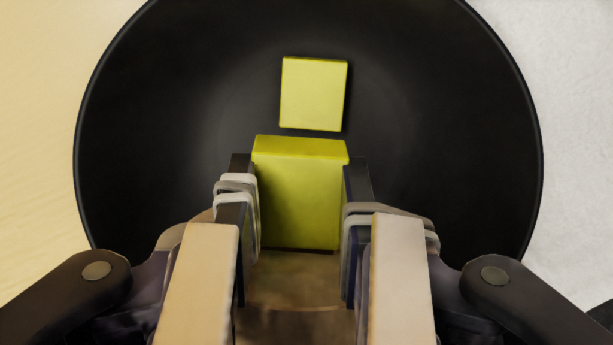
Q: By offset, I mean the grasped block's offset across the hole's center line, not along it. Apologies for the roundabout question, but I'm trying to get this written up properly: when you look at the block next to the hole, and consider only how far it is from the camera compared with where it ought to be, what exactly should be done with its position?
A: Move it farther from the camera
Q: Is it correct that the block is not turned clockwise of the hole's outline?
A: Yes
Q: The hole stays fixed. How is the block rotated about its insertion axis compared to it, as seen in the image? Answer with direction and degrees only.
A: counterclockwise 2 degrees
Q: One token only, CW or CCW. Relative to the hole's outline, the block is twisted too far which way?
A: CCW
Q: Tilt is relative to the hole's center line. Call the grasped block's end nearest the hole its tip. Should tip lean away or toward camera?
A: toward
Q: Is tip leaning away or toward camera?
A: away
